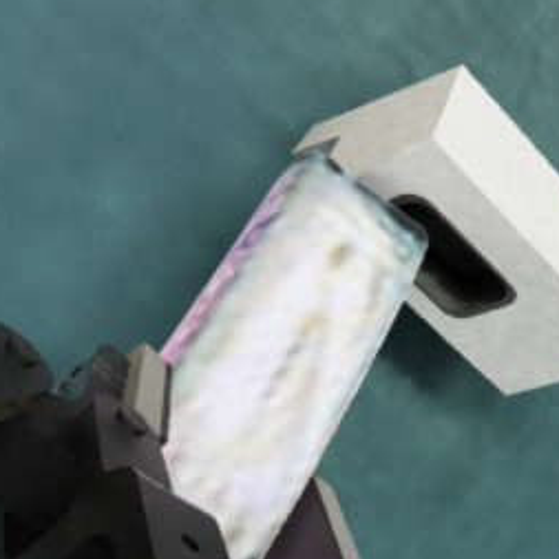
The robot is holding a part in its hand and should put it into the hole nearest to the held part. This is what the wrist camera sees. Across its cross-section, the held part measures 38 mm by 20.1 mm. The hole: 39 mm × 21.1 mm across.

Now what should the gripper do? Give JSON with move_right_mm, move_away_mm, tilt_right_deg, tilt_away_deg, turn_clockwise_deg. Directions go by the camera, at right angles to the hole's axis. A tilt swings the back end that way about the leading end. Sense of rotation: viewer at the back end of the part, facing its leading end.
{"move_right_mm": 24.0, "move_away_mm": 11.0, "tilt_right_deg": 2, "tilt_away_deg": -2, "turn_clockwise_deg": 13}
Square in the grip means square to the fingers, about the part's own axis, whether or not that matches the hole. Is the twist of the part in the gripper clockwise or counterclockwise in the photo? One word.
counterclockwise
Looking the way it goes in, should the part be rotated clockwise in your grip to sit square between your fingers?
Yes
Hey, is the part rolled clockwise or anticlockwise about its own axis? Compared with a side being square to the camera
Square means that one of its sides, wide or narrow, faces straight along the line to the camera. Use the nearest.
Clockwise
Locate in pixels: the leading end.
(357, 201)
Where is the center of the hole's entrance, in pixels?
(437, 260)
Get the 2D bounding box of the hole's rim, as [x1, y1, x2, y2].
[358, 196, 515, 316]
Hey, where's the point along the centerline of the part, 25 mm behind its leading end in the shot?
(315, 276)
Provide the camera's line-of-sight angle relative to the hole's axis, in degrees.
49.8
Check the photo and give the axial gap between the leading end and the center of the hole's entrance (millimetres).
1.4
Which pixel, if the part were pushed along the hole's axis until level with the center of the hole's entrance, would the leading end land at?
(359, 197)
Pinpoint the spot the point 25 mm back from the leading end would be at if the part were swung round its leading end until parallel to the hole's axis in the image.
(320, 275)
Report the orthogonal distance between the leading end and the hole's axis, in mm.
26.4
